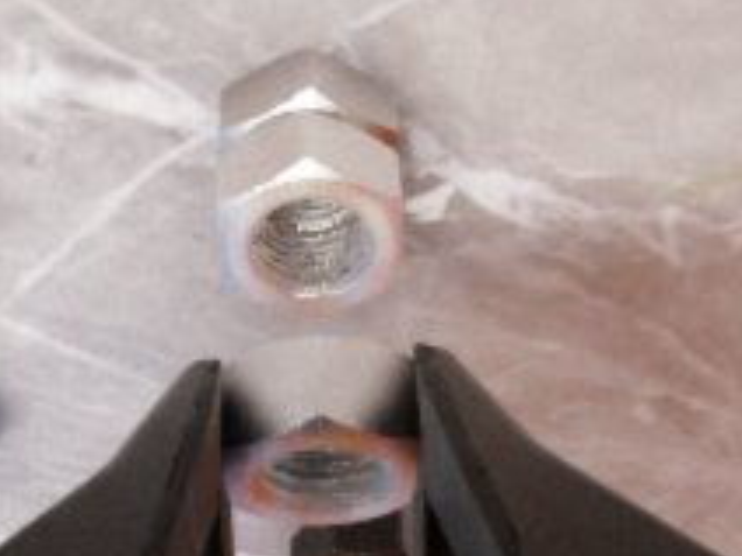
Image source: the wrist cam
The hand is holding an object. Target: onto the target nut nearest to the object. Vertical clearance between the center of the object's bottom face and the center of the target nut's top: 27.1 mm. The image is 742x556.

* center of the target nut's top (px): (310, 249)
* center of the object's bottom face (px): (319, 388)
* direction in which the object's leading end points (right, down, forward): [-0.03, -0.89, 0.45]
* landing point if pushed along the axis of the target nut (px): (314, 233)
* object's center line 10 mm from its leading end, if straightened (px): (321, 456)
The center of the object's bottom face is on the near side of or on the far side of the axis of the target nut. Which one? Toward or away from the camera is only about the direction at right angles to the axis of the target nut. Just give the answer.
near side
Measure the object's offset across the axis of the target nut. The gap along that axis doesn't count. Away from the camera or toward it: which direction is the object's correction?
Away from the camera.
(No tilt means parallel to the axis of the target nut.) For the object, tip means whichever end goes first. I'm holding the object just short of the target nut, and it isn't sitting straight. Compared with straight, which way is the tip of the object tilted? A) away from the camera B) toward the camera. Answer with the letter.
B
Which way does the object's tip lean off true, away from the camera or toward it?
Toward
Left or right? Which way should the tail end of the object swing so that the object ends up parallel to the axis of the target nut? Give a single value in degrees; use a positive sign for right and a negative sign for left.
-0.3
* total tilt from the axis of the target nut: 14.2°
